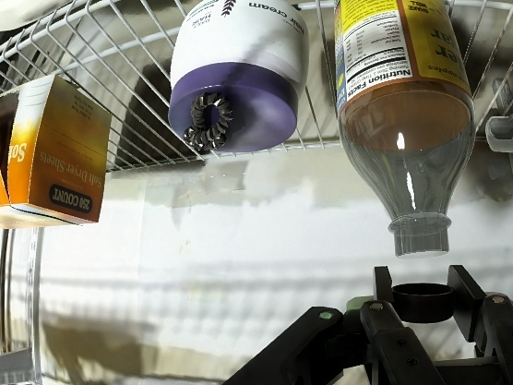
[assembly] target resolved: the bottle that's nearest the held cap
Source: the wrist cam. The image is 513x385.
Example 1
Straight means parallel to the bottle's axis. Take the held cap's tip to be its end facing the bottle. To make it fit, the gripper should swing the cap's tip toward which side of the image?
Left

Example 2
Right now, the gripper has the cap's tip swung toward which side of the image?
Right

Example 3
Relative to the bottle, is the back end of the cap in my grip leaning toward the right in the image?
No

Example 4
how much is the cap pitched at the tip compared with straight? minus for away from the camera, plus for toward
+14°

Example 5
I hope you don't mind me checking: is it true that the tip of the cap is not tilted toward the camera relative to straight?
No

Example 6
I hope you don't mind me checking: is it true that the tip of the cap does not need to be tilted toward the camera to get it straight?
Yes

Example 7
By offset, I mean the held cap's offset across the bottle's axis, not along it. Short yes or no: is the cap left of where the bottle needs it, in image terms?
Yes

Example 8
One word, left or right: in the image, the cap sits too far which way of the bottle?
left
